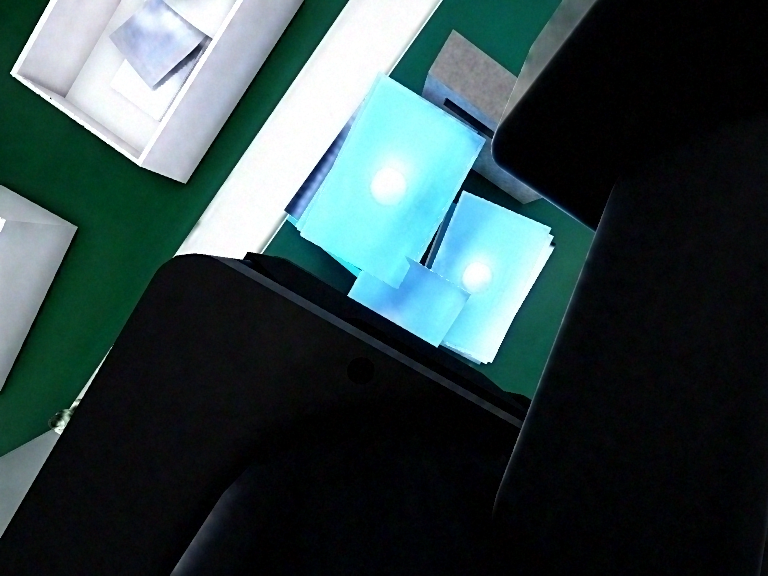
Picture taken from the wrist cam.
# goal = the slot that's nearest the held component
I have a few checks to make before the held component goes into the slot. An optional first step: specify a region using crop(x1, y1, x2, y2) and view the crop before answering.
crop(300, 20, 610, 330)
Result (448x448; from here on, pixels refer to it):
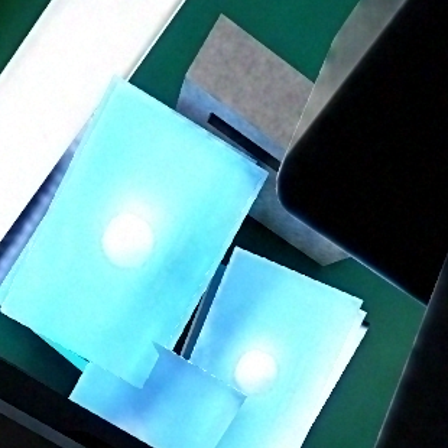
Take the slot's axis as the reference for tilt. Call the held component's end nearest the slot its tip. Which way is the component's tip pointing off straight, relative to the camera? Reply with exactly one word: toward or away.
toward
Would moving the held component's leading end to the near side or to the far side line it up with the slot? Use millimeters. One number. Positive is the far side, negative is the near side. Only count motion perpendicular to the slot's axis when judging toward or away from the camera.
-1.7
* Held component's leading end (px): [182, 357]
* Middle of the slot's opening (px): [281, 169]
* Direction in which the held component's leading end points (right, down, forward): [0.50, -0.86, -0.12]
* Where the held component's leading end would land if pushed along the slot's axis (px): [294, 179]
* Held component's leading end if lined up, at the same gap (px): [169, 348]
